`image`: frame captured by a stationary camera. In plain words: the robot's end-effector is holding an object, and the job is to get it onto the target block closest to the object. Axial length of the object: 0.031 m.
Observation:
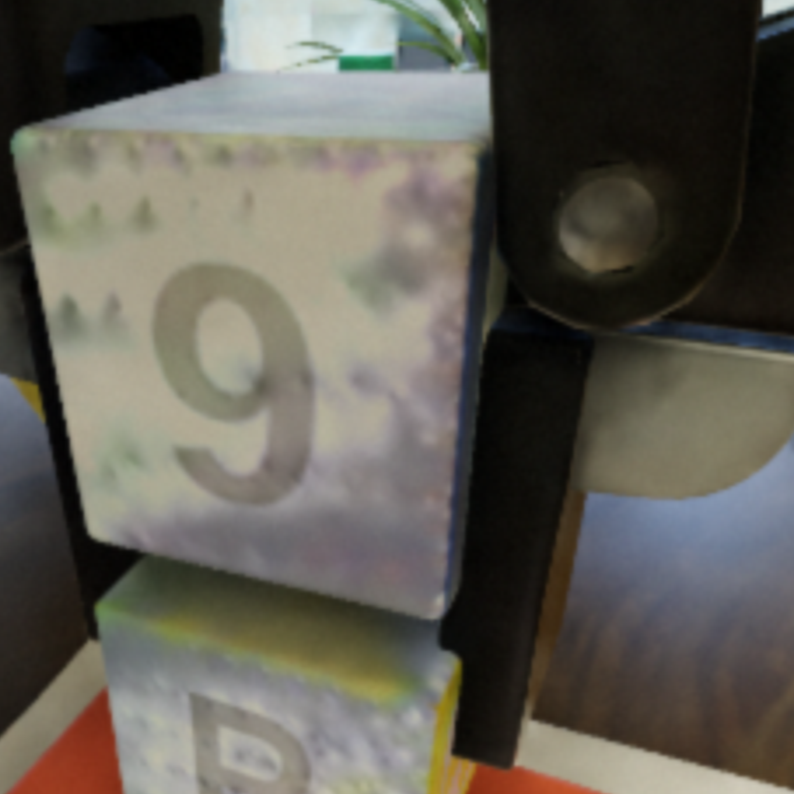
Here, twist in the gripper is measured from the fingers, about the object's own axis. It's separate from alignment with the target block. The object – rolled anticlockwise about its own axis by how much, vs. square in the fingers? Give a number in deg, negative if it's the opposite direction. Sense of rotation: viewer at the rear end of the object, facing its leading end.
0
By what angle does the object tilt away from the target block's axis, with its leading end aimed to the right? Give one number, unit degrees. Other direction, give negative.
1
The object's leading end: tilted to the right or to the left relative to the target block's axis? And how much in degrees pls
Right, 1 degree
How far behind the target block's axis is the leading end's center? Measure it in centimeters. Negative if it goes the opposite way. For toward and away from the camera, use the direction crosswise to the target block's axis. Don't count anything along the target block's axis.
0.23
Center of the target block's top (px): x=324, y=550
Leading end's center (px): x=324, y=489
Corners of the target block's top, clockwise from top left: x=86, y=603, x=249, y=447, x=530, y=504, x=439, y=708
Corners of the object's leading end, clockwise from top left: x=83, y=543, x=249, y=396, x=533, y=442, x=441, y=632
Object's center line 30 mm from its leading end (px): x=320, y=108
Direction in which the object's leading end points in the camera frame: [0.04, 0.83, 0.56]
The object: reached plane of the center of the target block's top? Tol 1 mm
No
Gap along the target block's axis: 0.49 cm
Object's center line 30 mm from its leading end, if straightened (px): x=328, y=107
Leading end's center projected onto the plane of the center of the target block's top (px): x=324, y=536
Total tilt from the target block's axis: 1 degree
